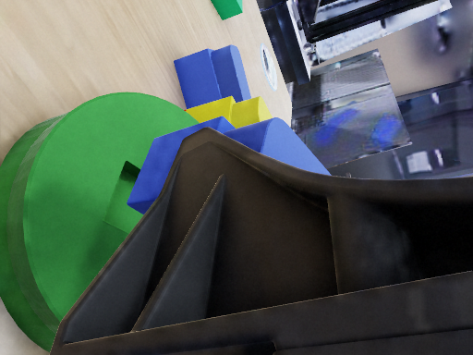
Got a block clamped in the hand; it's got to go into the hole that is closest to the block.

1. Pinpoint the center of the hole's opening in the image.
x=164, y=217
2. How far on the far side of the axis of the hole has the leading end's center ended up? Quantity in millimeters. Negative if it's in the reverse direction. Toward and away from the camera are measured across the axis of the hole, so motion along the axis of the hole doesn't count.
-16
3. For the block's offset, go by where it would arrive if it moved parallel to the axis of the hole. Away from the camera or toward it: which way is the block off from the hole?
toward
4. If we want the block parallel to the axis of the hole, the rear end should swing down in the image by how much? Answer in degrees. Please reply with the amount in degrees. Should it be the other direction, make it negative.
-4
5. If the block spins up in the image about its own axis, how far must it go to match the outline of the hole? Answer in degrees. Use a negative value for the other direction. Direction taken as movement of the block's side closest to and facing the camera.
-1
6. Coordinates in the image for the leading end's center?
x=195, y=206
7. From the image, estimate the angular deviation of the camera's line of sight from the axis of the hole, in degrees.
40°
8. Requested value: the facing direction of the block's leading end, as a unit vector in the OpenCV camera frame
[-0.76, 0.14, 0.63]
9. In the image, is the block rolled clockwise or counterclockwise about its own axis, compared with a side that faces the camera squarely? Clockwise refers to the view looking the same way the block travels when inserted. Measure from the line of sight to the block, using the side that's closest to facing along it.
Clockwise
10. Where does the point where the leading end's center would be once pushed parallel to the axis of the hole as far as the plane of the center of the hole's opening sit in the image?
x=140, y=219
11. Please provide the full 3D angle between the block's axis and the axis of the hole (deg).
4°
